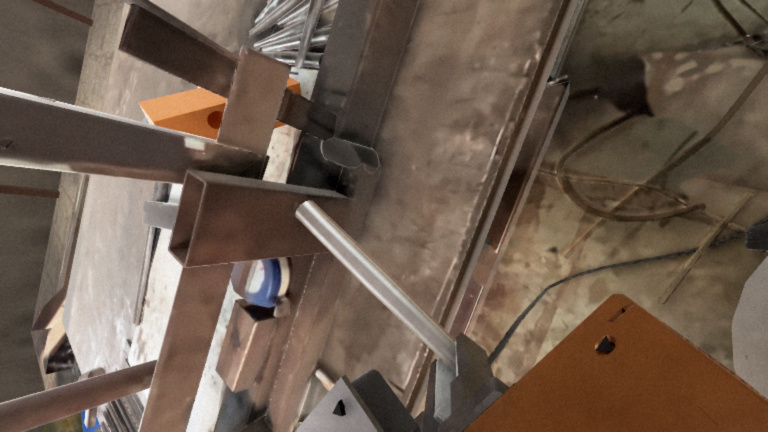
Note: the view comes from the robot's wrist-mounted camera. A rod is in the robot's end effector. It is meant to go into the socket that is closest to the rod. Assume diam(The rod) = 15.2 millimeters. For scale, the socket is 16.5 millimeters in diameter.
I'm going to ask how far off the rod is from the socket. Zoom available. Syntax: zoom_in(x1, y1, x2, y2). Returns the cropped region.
zoom_in(160, 60, 380, 280)
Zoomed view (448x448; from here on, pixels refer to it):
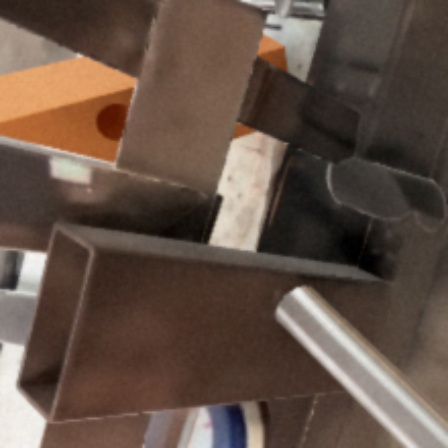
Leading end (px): [293, 302]
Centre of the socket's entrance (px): [116, 122]
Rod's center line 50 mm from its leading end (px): [396, 403]
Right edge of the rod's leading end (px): [312, 290]
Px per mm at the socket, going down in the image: 2.3
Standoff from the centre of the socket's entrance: 140 mm
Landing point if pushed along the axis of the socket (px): [122, 135]
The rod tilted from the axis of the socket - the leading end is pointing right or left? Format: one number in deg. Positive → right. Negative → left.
-4
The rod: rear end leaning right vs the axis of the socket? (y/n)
Yes
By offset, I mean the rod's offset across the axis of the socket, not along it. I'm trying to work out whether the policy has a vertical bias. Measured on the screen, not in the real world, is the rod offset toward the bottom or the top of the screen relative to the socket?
Bottom
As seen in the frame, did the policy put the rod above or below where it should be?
Below
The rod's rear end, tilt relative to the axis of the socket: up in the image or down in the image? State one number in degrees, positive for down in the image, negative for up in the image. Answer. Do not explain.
11
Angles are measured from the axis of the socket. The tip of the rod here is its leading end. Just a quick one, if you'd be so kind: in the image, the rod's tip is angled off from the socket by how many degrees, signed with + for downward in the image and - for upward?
-11°
